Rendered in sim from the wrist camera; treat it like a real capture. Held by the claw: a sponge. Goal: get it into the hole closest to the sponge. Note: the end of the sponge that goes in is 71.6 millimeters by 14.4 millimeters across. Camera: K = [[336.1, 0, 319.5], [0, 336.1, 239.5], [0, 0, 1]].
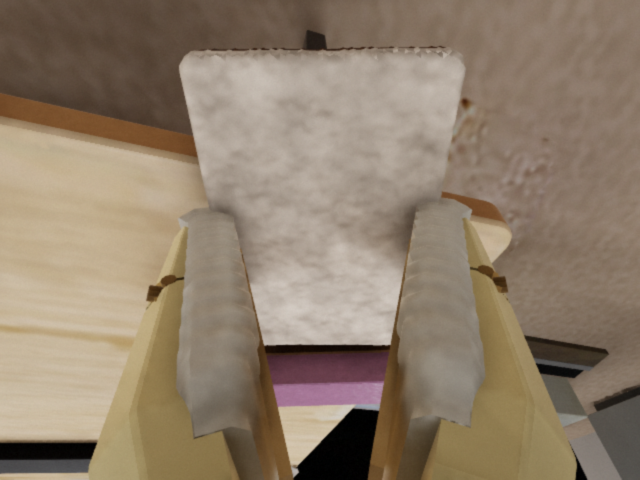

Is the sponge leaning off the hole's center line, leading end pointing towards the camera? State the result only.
yes
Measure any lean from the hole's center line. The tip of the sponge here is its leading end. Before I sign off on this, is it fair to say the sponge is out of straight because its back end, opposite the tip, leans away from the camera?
Yes
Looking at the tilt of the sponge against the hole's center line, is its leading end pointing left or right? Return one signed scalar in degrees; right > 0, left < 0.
-1
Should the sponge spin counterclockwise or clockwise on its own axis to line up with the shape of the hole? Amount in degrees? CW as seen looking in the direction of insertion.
counterclockwise, 1°
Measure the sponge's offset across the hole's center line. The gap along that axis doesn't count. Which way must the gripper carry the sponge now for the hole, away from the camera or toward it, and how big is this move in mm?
Away from the camera, 3 mm.
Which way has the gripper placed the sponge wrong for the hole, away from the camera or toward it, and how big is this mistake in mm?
Toward the camera, 3 mm.
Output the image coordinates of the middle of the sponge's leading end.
(325, 335)
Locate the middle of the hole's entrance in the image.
(312, 334)
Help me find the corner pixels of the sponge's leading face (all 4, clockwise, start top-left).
(247, 324), (403, 322), (409, 347), (241, 349)
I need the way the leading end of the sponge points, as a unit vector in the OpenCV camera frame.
[0.02, 0.84, 0.54]
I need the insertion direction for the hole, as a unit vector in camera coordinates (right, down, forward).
[0.02, 0.71, 0.71]
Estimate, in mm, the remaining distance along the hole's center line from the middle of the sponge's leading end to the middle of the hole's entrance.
5 mm
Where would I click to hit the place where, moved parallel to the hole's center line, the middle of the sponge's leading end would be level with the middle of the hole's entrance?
(325, 341)
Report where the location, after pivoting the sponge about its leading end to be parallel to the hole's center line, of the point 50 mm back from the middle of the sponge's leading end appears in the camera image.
(322, 256)
